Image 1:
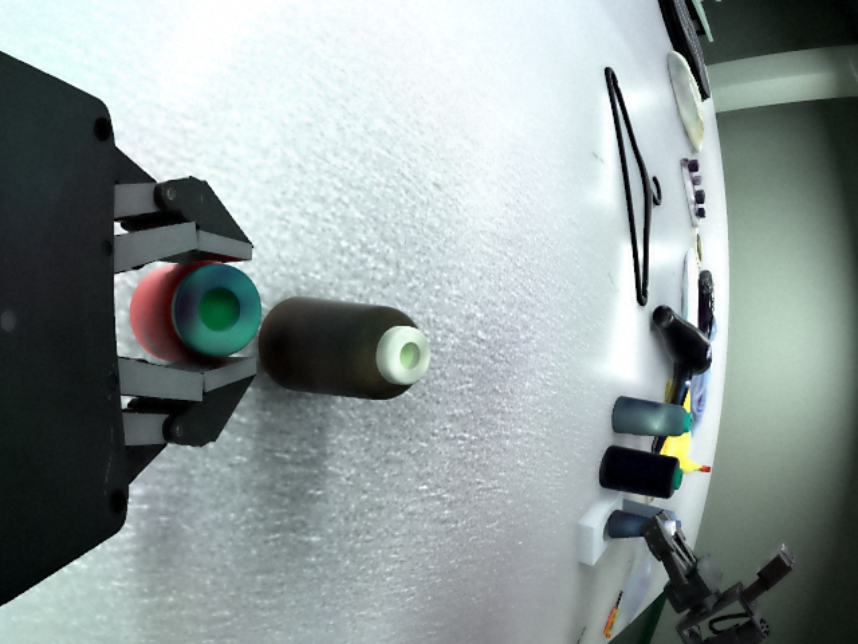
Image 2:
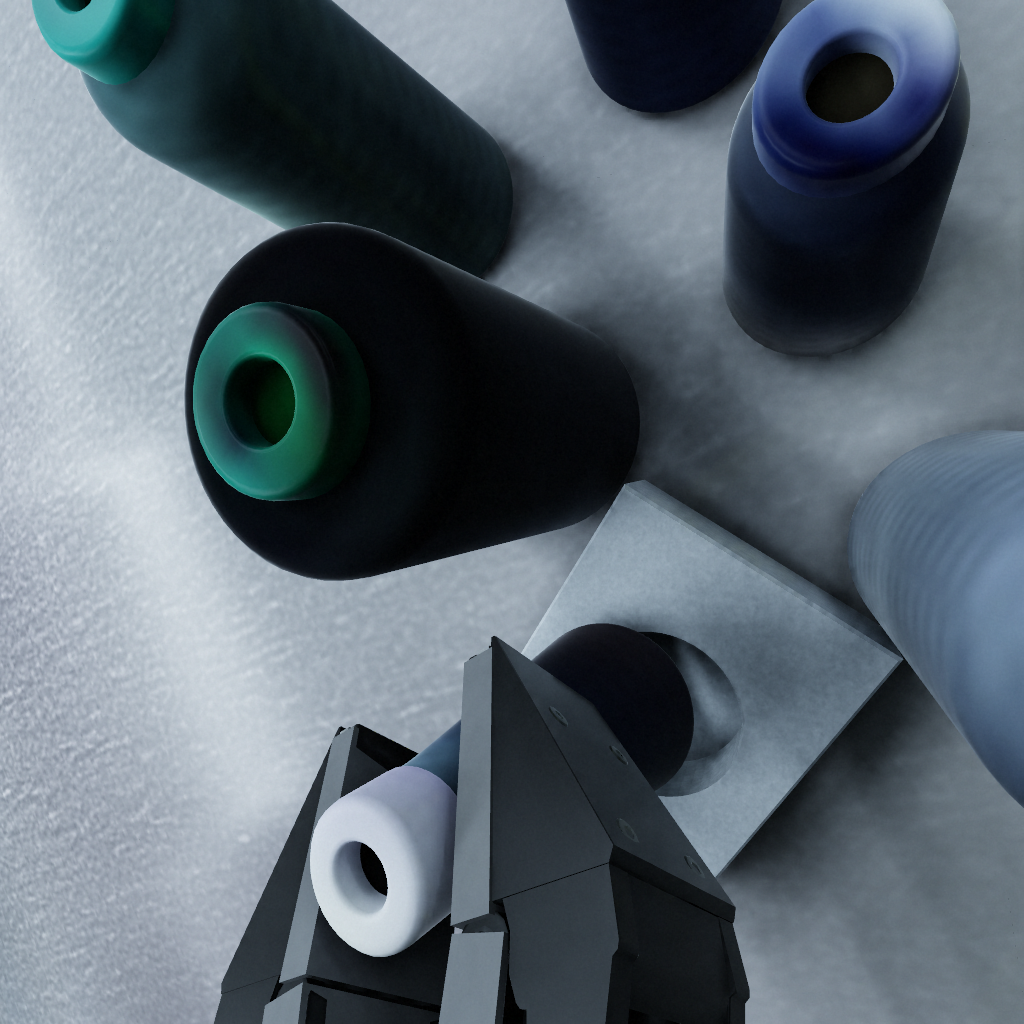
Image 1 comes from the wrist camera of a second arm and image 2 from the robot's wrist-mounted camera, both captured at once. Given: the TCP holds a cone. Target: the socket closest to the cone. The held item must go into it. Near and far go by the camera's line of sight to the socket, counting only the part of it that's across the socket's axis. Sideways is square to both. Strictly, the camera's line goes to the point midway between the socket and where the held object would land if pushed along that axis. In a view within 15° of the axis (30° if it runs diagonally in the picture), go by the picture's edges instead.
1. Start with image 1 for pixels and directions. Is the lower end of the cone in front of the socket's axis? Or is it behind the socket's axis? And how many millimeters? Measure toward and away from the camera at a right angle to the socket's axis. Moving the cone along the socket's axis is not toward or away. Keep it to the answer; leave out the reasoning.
7.9 mm in front

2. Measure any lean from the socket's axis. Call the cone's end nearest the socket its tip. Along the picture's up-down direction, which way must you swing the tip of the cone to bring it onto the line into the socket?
Upward
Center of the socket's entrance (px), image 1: [609, 527]
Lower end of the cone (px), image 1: [613, 523]
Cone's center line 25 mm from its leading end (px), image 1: [629, 525]
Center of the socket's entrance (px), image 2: [653, 714]
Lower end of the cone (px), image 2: [611, 706]
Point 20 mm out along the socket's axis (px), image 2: [636, 748]
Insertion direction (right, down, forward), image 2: [0.40, -0.09, 0.91]
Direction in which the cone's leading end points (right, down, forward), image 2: [0.50, 0.03, 0.87]
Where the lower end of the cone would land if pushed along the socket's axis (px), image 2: [618, 696]
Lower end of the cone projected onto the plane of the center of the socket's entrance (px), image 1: [609, 522]

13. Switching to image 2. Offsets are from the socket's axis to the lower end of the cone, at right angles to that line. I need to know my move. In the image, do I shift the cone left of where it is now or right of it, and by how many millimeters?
Right of it, 9.8 mm

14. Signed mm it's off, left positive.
9.8 mm
